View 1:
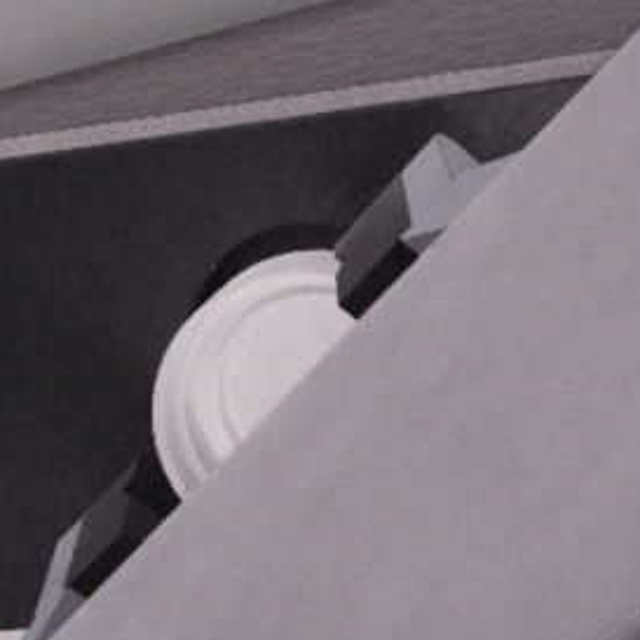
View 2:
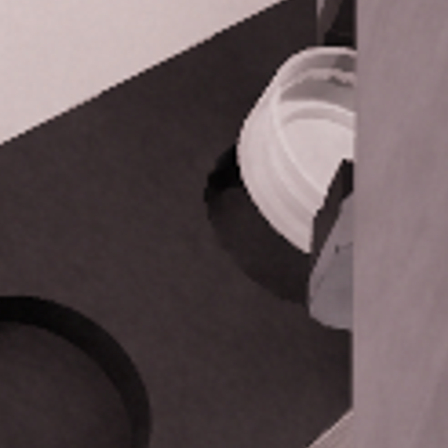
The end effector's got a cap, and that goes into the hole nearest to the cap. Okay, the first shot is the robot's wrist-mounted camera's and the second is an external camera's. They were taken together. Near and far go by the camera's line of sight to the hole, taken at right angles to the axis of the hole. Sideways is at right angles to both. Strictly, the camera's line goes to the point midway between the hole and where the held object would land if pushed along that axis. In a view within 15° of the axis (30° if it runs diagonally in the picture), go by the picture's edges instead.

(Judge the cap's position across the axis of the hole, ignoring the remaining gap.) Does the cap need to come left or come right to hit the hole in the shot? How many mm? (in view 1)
Left, 2.2 mm

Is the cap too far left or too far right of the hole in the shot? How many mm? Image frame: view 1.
Right, 2.2 mm

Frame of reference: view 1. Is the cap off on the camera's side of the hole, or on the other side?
the camera's side

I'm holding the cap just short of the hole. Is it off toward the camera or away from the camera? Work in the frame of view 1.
It's off toward the camera.
